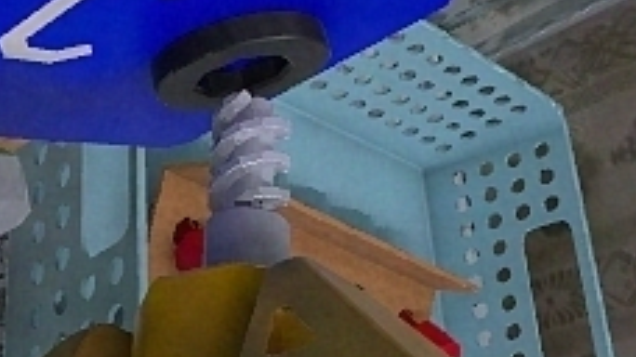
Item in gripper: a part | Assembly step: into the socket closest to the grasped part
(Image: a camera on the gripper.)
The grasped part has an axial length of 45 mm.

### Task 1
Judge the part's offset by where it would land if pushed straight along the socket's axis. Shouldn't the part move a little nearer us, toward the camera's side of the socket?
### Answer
No

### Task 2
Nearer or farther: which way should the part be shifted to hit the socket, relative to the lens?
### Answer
Farther

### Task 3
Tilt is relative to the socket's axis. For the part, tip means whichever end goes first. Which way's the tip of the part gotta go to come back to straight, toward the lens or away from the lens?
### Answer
Toward

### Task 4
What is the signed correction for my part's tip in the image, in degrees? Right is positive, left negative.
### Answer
-13.8°

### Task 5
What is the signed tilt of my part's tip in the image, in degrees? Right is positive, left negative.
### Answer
13.8°

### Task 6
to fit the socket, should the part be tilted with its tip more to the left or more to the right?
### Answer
left
